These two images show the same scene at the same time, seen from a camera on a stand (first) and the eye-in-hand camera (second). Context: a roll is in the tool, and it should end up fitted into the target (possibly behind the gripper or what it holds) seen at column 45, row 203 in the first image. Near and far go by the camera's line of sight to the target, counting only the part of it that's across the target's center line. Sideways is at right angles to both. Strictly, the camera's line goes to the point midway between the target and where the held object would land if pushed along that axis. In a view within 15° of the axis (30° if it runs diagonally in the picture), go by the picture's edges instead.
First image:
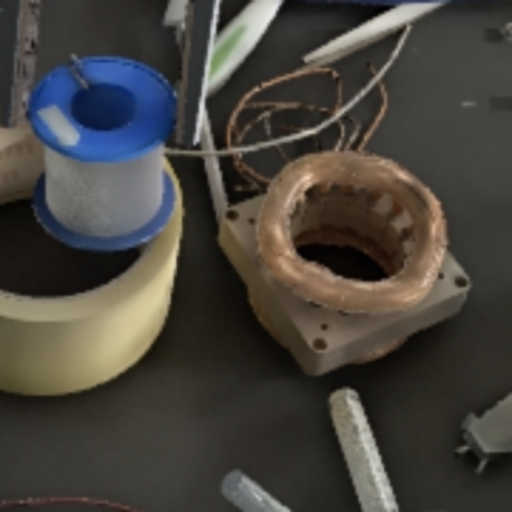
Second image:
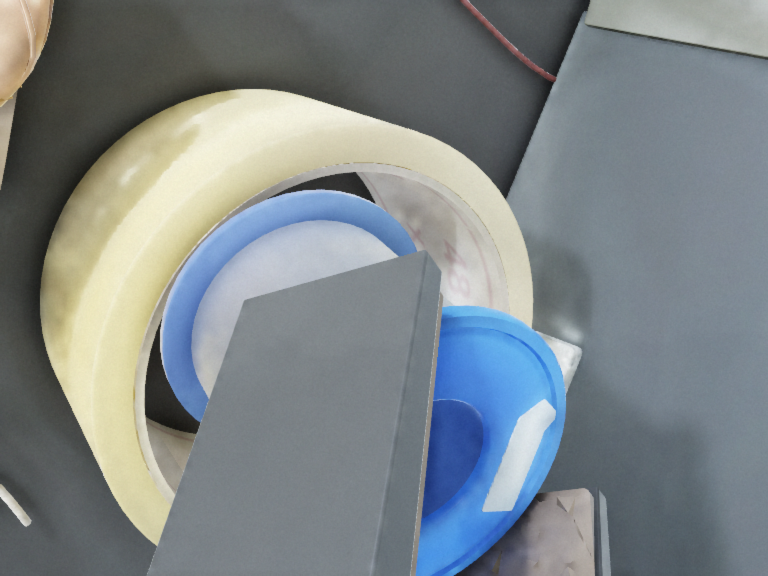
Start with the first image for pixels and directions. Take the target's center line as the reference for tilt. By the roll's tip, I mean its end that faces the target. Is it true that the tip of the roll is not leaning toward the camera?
No
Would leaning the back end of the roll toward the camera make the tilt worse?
No
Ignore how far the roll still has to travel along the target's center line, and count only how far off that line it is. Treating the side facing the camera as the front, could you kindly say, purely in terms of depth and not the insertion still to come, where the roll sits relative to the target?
In front of it
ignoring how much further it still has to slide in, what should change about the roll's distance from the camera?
make it farther
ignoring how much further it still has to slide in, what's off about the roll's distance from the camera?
it's too close
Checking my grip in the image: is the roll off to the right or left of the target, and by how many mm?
Right, 20.4 mm
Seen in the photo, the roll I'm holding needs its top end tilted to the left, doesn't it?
No
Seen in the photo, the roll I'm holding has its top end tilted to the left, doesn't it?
Yes
